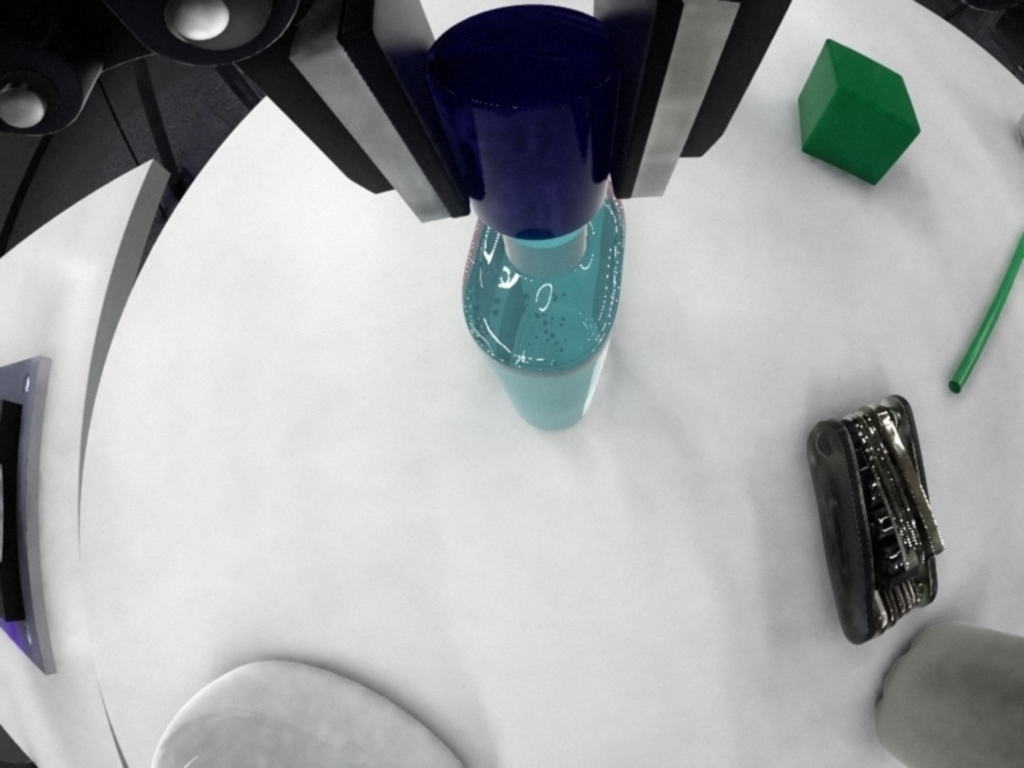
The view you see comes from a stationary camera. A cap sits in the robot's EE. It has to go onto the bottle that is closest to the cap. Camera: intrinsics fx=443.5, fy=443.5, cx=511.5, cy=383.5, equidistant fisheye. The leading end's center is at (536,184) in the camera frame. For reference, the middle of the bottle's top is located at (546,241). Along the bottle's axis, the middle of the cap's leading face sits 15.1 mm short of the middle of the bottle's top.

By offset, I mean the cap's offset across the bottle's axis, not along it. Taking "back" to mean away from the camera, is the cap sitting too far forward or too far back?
too far back
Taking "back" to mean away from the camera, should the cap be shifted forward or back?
forward
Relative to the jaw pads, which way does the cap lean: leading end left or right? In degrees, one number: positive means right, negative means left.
-1.6
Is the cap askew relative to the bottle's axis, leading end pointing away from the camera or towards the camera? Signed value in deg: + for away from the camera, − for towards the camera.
-0.3
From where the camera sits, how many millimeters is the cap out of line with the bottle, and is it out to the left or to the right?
1 mm, to the left
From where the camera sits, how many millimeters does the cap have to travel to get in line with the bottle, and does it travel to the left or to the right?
1 mm, to the right
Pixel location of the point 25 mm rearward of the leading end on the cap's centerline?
(524,57)
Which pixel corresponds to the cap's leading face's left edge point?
(468,190)
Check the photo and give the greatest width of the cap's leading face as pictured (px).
138 px
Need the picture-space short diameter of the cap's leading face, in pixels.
104 px
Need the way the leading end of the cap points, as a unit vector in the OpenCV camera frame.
[0.10, 0.23, 0.97]
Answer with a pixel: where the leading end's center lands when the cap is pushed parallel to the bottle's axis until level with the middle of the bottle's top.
(541,233)
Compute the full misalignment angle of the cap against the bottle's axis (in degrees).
0.5°
